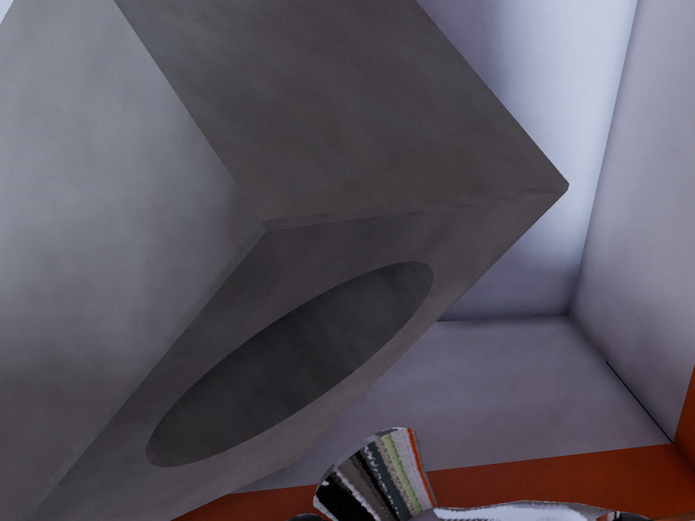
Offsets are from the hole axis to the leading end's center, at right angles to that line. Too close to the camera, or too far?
Too far.
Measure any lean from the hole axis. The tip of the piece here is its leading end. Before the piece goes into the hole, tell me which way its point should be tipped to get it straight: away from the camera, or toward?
Toward
